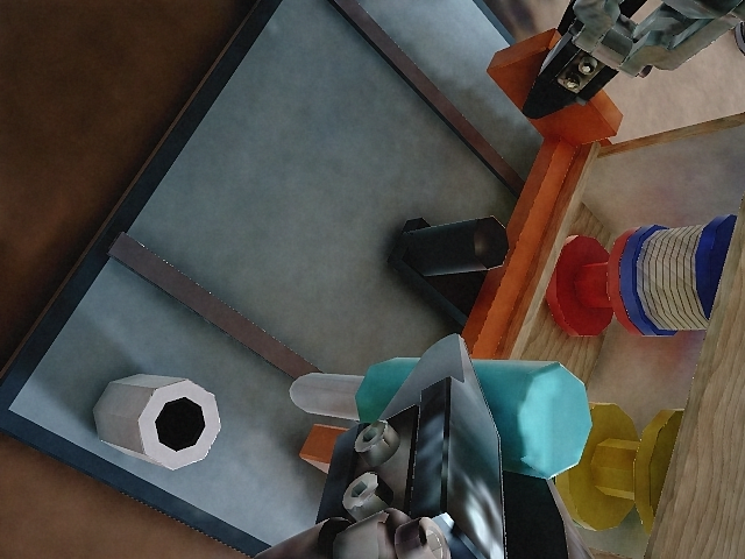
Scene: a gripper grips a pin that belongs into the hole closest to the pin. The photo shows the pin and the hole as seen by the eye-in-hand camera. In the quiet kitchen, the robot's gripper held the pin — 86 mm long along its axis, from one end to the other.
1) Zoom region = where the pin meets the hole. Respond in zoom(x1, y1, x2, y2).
zoom(110, 250, 400, 540)
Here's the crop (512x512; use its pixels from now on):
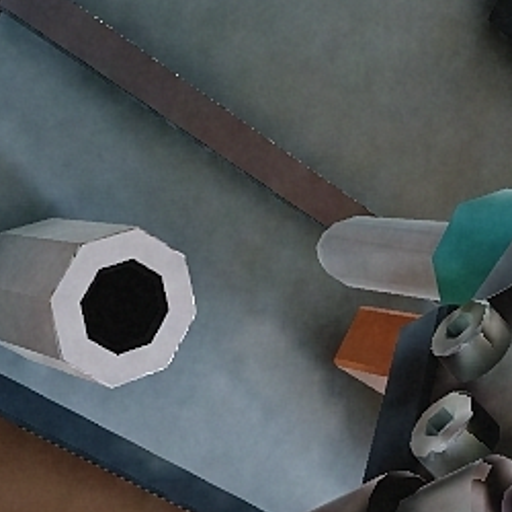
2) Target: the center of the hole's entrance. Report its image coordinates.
(125,306)
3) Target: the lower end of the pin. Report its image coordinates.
(332,248)
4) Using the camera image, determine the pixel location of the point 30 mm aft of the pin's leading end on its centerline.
(446,261)
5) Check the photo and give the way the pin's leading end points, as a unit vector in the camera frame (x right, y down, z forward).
[-0.55, 0.07, 0.83]
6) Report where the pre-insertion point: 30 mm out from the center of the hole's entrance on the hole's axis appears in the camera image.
(218,326)
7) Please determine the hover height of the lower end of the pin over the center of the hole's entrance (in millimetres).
25.3 mm
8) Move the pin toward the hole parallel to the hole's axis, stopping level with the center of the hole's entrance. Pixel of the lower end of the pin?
(248,240)
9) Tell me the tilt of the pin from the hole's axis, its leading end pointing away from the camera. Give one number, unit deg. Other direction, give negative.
3.9
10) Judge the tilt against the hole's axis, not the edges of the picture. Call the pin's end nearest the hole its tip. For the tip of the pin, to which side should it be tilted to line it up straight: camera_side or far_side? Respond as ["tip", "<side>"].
["tip", "camera_side"]
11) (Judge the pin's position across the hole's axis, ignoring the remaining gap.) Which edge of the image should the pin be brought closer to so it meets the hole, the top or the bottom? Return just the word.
bottom
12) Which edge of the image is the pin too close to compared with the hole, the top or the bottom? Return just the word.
top
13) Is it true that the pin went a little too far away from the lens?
Yes
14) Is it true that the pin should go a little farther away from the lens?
No
